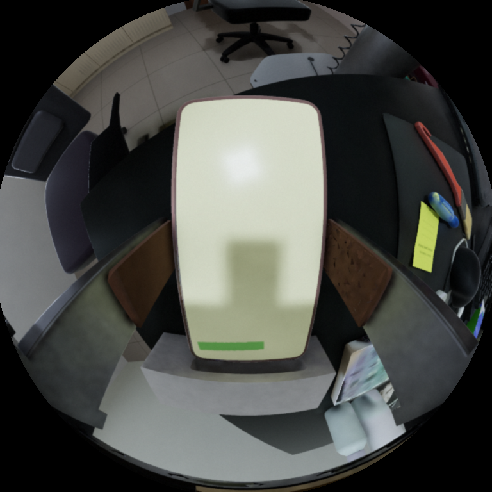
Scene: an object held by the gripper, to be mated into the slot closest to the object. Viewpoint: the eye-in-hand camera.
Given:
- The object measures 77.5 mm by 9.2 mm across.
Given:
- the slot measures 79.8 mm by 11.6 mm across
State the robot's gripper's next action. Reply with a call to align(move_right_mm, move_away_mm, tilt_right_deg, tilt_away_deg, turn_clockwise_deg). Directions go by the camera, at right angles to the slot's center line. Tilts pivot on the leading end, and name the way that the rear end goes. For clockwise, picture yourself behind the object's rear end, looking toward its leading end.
align(0.5, -3.9, 0, 2, 0)
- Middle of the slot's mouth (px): (248, 367)
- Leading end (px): (248, 359)
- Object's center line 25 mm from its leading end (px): (248, 332)
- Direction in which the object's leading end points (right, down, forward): [0.00, 0.98, 0.19]
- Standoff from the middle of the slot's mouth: 5 mm
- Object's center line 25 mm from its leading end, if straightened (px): (248, 331)
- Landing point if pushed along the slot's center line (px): (248, 364)
